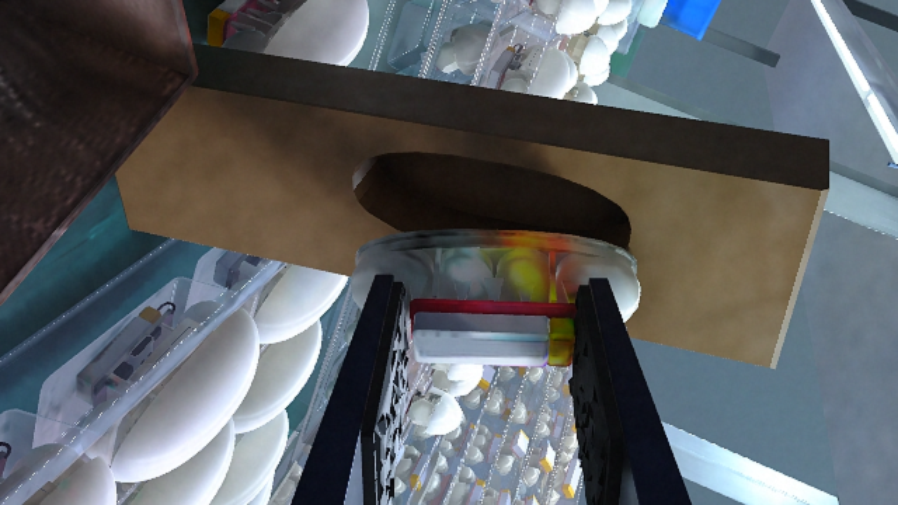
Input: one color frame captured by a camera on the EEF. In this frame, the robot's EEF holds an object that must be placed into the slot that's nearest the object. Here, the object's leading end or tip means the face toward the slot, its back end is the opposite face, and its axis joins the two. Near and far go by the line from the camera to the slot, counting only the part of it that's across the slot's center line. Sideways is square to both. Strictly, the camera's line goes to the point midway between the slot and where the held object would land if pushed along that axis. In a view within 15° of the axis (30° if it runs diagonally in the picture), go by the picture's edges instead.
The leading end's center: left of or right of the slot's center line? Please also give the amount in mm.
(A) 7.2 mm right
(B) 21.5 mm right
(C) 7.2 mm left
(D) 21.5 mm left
A
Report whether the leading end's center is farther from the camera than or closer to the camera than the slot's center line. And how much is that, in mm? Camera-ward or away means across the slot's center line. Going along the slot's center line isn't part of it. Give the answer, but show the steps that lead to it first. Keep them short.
Leading end at (495, 265), slot at (485, 208)
Gap along the axis ≈ 8.3 mm
Pushed straight in, it lands at (505, 243)
Its miss has a component of 21.6 px farther from the camera
Scale that way ≈ 3.64 px/mm
Offset = 21.6 / 3.64 = 5.9 mm
Final answer: 5.9 mm farther
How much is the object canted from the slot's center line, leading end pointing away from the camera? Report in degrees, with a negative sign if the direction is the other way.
-4
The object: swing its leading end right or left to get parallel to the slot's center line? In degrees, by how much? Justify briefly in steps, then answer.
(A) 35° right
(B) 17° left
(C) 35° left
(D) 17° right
Leading end at (495, 265)
20 mm back along its center line: (492, 338)
If it were straight, that would be at (466, 323)
The difference has a component of 30.5 px right
At about 5.1 px/mm, that's 30.5 / 5.1 = 6.0 mm
Its back end leans asin(6.0 / 20) = 17° that way, so its leading end points left
Final answer: D
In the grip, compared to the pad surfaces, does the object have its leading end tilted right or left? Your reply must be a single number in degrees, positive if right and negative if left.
1
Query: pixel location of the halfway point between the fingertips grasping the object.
(489, 337)
